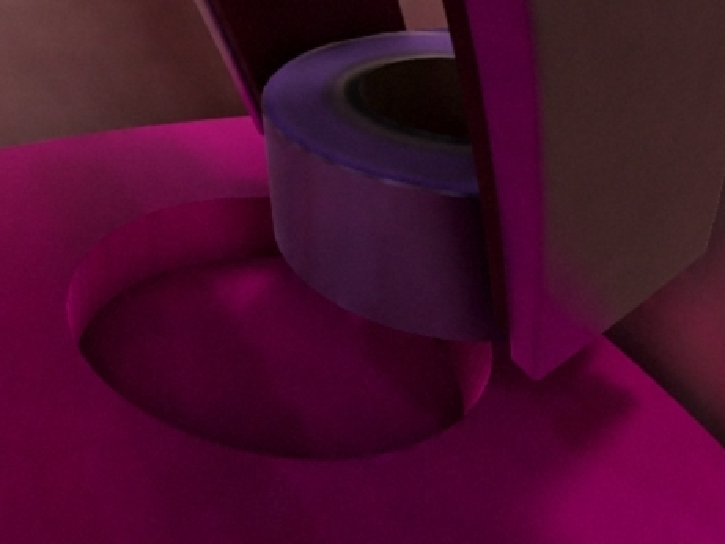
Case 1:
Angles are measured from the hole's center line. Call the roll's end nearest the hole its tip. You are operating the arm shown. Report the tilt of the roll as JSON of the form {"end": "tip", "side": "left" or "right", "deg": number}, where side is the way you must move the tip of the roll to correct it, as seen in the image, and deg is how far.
{"end": "tip", "side": "left", "deg": 10}
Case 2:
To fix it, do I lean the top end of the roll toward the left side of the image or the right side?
Right side
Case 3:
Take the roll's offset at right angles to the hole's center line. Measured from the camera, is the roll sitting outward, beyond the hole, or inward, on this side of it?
Outward
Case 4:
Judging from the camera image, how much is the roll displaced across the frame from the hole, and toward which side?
16.7 mm toward the right
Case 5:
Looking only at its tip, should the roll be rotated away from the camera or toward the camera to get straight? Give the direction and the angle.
Toward the camera, 8°
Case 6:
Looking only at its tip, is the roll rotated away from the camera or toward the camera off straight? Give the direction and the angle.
Away from the camera, 8°
